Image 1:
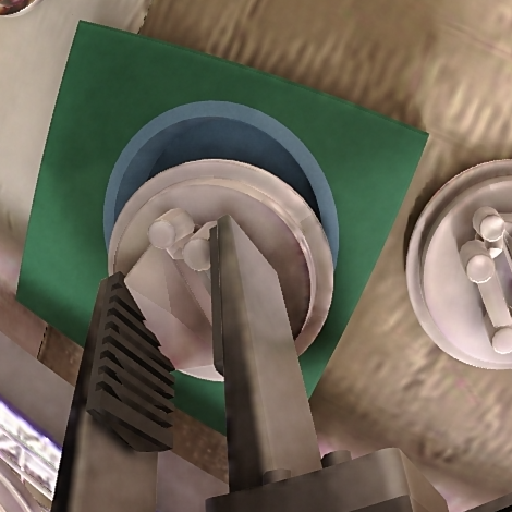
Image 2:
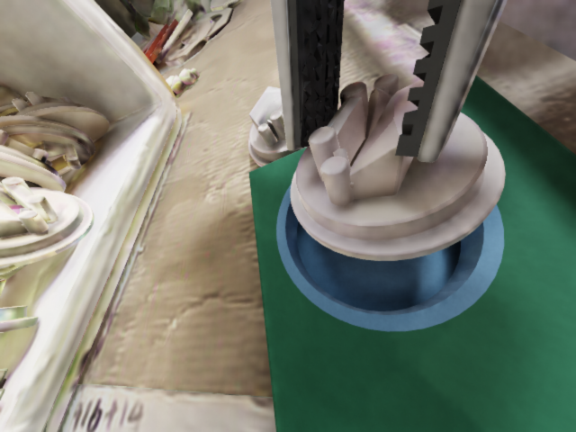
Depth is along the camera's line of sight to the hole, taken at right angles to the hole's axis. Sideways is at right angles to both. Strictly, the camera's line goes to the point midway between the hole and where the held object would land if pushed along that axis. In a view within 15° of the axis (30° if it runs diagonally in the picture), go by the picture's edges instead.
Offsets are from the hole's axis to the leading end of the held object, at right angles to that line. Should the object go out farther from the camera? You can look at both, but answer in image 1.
Yes

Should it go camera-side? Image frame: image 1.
No.

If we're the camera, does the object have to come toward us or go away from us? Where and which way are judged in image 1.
away from us

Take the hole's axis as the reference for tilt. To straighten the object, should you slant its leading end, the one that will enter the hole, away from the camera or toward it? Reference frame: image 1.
toward

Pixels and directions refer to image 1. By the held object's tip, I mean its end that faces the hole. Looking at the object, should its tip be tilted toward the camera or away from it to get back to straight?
toward

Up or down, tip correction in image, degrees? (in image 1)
Down 7°

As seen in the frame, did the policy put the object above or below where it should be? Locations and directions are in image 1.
Below

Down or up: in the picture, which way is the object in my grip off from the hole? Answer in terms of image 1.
down

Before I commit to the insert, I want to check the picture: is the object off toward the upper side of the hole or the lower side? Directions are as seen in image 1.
It's off toward the lower side in the picture.
